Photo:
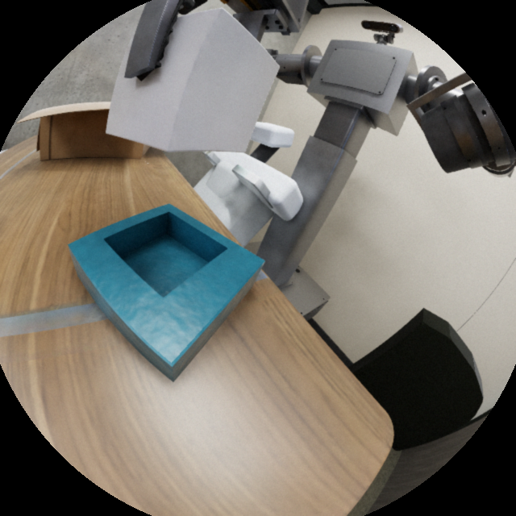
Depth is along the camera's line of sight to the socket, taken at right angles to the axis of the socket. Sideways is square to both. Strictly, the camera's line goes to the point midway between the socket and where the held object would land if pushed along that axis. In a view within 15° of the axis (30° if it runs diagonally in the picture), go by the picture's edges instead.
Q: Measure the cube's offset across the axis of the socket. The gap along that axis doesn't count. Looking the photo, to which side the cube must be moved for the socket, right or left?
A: Right
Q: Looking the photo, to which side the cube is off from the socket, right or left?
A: Left
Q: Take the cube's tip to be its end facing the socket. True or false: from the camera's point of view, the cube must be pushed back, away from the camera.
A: False
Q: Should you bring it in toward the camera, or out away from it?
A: In toward the camera
